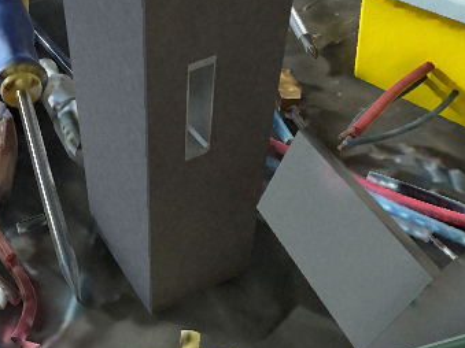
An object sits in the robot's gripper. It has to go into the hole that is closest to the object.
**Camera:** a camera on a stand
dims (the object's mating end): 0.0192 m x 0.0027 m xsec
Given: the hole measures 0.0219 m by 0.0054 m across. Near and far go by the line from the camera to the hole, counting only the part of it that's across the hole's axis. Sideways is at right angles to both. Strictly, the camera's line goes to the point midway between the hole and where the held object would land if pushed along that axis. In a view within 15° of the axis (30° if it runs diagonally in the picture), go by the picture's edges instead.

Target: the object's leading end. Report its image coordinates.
[278, 167]
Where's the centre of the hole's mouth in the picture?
[199, 111]
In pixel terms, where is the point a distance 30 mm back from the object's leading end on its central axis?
[404, 313]
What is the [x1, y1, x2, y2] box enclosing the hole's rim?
[186, 63, 213, 154]
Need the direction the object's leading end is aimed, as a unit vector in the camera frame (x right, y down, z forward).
[-0.39, -0.69, 0.61]
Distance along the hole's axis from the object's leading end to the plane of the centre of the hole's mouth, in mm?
22.8 mm
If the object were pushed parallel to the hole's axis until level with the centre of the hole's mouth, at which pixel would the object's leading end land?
[205, 96]
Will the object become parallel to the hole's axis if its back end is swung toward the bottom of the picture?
no
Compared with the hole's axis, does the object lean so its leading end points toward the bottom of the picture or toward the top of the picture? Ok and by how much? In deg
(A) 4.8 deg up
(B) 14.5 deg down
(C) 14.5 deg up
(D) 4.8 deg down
A
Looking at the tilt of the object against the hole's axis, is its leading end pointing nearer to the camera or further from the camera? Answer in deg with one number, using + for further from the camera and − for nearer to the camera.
-3.2
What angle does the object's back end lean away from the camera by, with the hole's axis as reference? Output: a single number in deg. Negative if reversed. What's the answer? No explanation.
+3.2
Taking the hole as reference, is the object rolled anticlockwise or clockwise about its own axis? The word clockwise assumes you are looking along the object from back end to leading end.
clockwise
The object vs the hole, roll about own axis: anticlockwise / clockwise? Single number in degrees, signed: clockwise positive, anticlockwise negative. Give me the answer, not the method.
+13.9
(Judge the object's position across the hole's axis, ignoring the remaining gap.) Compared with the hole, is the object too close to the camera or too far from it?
Too close
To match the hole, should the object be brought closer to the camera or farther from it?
Farther
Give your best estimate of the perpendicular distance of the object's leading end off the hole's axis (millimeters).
3.5 mm
